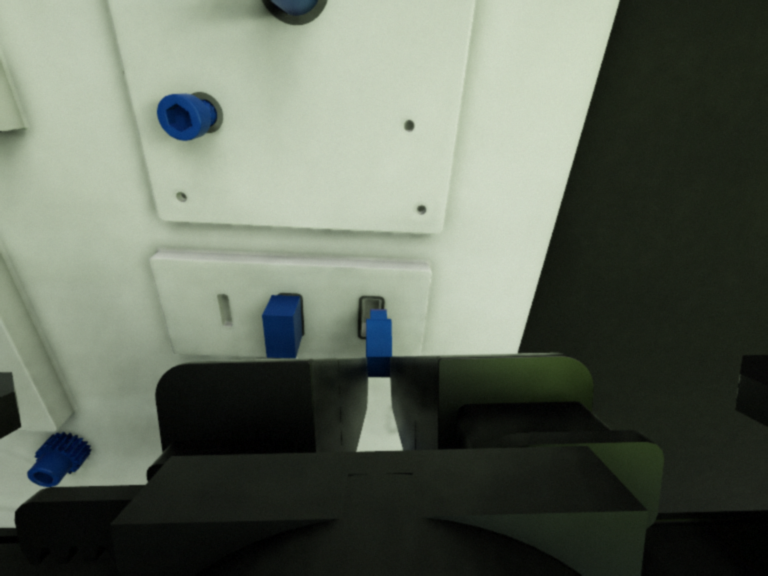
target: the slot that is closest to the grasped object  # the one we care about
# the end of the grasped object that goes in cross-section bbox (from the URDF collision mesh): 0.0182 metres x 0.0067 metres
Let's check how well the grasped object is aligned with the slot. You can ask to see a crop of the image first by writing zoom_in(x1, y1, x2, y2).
zoom_in(300, 280, 420, 400)
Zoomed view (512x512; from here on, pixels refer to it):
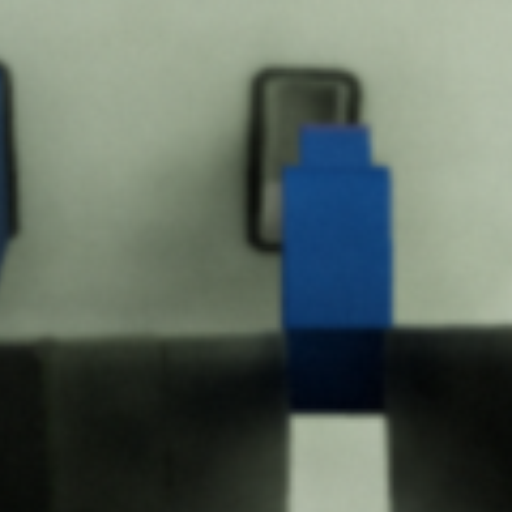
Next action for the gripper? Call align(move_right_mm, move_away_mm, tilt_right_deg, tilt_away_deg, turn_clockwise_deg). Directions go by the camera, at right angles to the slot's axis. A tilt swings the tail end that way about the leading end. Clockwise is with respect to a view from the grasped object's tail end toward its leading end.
align(-3.1, 1.8, 0, 1, 2)
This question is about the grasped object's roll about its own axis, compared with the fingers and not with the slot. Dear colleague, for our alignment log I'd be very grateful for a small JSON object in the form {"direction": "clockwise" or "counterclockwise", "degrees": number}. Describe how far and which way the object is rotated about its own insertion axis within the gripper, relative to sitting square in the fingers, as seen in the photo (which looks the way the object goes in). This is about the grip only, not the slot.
{"direction": "clockwise", "degrees": 3}
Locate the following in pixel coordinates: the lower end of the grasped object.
[332, 202]
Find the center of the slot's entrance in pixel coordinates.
[302, 164]
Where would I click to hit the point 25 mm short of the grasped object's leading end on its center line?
[336, 366]
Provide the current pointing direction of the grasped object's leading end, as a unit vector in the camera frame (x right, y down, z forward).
[-0.03, -0.47, 0.88]
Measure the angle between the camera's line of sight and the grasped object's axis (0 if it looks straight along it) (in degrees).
34 degrees
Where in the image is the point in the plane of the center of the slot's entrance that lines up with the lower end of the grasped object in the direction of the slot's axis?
[332, 150]
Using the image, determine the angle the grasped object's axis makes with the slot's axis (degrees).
1 degree
